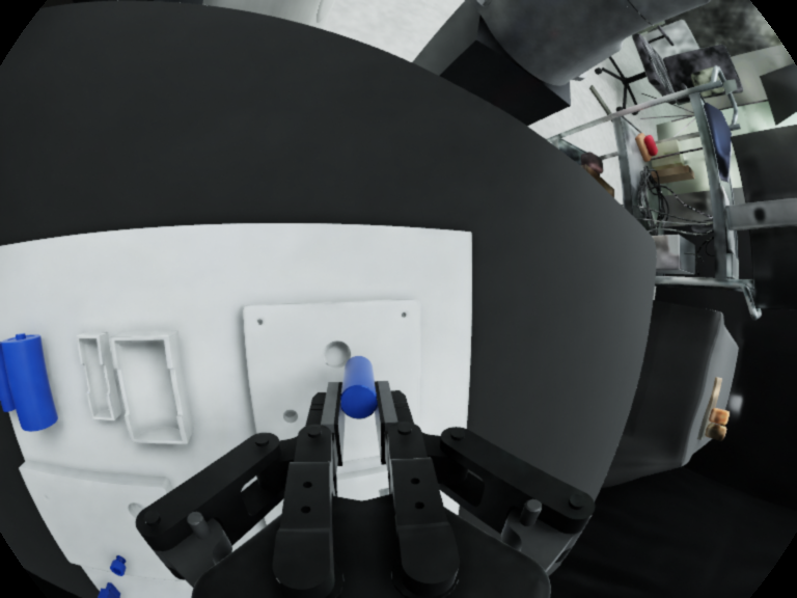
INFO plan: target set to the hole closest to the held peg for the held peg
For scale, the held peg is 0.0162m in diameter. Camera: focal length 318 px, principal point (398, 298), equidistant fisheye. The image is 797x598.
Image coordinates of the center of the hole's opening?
(337, 354)
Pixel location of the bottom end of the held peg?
(358, 369)
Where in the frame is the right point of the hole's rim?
(350, 353)
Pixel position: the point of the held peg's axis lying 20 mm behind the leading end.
(358, 380)
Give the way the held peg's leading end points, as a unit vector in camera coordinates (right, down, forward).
[-0.12, -0.08, 0.99]
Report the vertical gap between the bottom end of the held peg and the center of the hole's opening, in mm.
17
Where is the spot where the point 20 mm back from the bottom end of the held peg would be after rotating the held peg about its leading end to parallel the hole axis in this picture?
(368, 379)
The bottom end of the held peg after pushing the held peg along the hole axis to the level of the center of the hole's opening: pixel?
(351, 361)
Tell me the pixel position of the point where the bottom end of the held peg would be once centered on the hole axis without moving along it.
(342, 361)
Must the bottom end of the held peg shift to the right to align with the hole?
no
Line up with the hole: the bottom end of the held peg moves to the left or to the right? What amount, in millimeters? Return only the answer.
9 mm left
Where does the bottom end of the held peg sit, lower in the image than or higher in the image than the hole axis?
lower
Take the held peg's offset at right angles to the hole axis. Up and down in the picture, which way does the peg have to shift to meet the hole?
Up
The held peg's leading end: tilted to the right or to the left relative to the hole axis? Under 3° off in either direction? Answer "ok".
right
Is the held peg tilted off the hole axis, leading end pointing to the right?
yes
